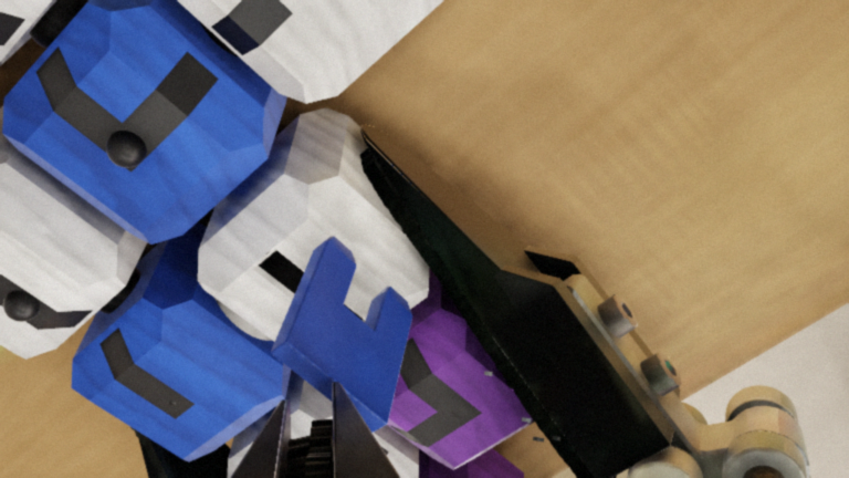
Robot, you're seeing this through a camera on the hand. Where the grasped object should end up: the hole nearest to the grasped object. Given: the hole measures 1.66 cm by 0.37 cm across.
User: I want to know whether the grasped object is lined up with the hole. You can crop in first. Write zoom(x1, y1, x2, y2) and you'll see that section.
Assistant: zoom(150, 40, 560, 450)
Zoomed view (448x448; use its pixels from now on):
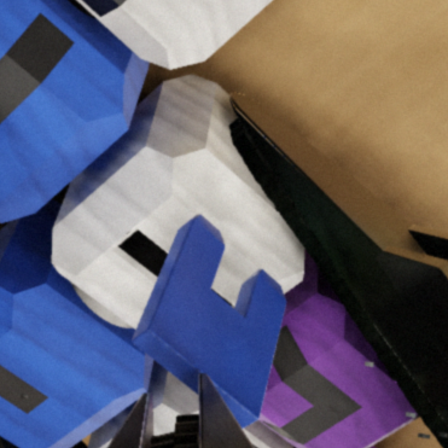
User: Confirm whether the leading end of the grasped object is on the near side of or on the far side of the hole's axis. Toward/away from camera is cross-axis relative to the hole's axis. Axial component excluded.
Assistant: Near side
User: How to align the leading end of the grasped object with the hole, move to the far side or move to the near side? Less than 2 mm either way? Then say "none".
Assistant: Far side
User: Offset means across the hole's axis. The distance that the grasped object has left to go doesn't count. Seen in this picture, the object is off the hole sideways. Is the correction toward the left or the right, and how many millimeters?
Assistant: Toward the left, 7.3 mm
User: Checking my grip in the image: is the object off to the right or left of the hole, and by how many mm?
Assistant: Right, 7.3 mm
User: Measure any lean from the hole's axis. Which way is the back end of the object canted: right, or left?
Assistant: It's canted left.
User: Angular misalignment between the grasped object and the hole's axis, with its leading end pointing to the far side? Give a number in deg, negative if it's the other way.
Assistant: -3
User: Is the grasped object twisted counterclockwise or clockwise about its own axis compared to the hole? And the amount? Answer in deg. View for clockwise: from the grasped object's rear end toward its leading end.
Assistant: Counterclockwise, 1 degree
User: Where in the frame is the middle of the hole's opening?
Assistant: (176, 278)
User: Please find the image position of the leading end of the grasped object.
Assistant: (238, 251)
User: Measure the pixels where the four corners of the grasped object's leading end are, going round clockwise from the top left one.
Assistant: (188, 216), (199, 207), (286, 285), (274, 293)
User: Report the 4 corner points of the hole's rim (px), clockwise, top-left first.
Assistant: (117, 248), (137, 231), (232, 307), (211, 322)
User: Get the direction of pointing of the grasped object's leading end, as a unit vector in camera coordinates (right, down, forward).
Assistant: [0.14, -0.57, 0.81]
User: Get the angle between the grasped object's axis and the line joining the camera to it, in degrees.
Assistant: 39 degrees
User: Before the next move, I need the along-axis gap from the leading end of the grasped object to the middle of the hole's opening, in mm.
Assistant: 3.6 mm
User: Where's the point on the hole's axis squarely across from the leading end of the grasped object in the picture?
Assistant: (172, 296)
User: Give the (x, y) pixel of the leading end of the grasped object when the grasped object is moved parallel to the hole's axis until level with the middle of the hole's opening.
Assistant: (239, 234)
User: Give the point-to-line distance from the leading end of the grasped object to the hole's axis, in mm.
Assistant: 11.1 mm
